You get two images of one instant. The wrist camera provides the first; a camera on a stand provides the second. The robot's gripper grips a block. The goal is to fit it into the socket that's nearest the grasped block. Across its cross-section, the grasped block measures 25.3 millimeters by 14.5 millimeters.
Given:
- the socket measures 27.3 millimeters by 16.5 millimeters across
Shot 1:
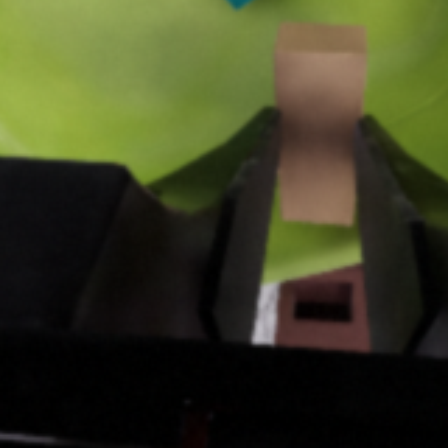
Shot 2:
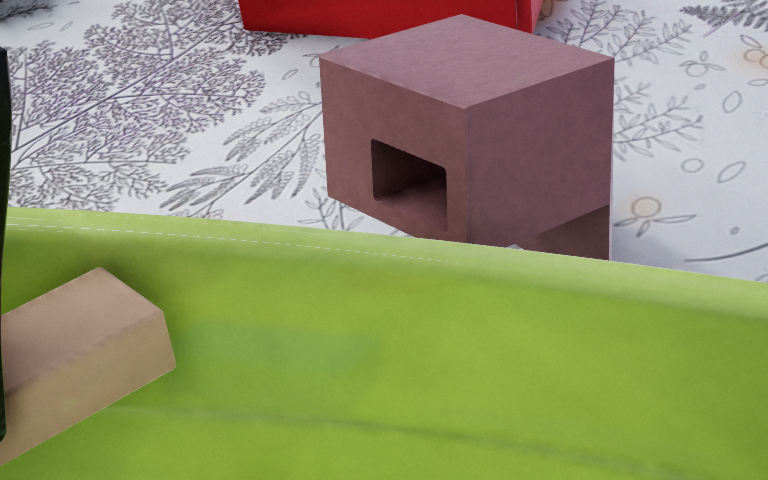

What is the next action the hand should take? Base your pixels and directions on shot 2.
Tilt the block's rear end 7° toward the top of the picture and 4° nearer to the camera, pivoting on its leading end. Turn it 2° anticlockwise, as seen from its rear end. Move the block 6.1 mm toward the top of the picture. Then push it straight in.
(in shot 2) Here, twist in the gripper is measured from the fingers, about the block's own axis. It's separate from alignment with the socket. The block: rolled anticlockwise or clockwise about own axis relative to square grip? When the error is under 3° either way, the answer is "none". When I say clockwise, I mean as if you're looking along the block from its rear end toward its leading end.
none
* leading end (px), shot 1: (317, 205)
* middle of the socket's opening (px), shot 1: (322, 300)
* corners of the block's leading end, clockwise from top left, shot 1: (285, 185), (353, 191), (353, 227), (280, 221)
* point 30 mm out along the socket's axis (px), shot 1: (323, 273)
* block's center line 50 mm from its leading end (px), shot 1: (320, 103)
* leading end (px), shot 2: (139, 315)
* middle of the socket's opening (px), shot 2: (408, 184)
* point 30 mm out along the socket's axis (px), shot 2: (306, 222)
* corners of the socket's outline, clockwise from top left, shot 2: (370, 137), (446, 168), (447, 234), (373, 200)
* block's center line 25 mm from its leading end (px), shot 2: (31, 372)
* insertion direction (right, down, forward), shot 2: [0.77, -0.30, 0.56]
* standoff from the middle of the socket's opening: 75.4 mm
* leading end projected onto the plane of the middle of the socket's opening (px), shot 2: (417, 209)
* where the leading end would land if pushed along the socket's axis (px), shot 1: (316, 287)
